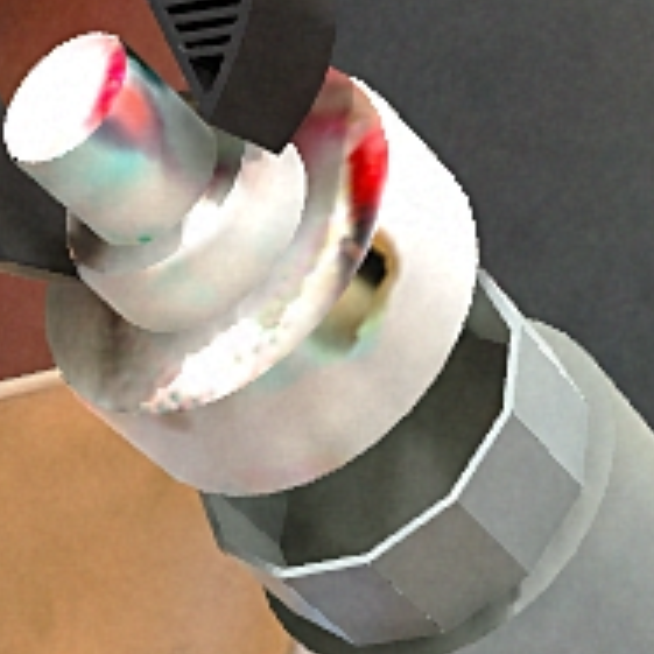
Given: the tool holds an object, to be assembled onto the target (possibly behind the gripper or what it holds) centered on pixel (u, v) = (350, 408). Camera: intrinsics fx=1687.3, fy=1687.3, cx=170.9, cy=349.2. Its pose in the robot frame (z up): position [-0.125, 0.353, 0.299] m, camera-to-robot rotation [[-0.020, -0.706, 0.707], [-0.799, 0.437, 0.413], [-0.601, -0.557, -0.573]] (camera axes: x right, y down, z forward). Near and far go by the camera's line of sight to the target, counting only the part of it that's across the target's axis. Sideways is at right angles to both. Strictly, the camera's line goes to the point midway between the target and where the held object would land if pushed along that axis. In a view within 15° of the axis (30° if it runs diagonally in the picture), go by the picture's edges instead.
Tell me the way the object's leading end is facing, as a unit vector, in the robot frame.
[0.12, 0.02, -0.99]

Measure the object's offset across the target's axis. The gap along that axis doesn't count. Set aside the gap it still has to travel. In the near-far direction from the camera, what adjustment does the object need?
Move it nearer the camera.

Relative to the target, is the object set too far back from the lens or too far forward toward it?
Too far back from the lens, 17.8 mm.

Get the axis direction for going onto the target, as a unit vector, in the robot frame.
[0.00, 0.00, -1.00]

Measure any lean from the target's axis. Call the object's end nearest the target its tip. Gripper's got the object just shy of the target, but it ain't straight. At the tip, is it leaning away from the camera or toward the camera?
Away

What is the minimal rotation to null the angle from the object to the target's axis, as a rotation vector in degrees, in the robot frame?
[-1, 7, 0]

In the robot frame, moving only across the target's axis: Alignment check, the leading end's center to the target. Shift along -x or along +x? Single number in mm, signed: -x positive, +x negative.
17.8

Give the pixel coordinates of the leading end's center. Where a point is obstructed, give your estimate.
[291, 309]

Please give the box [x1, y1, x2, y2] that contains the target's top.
[199, 256, 519, 577]

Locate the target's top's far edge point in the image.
[271, 326]

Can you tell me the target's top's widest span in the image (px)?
378 px

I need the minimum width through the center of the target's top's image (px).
247 px

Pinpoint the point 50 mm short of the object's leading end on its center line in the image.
[88, 119]

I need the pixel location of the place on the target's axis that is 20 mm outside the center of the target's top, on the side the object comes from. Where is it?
[271, 330]

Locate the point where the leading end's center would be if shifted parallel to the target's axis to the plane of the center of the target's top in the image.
[316, 334]

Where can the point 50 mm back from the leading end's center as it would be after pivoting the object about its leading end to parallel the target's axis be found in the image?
[80, 94]

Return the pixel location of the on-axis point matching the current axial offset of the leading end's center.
[324, 382]
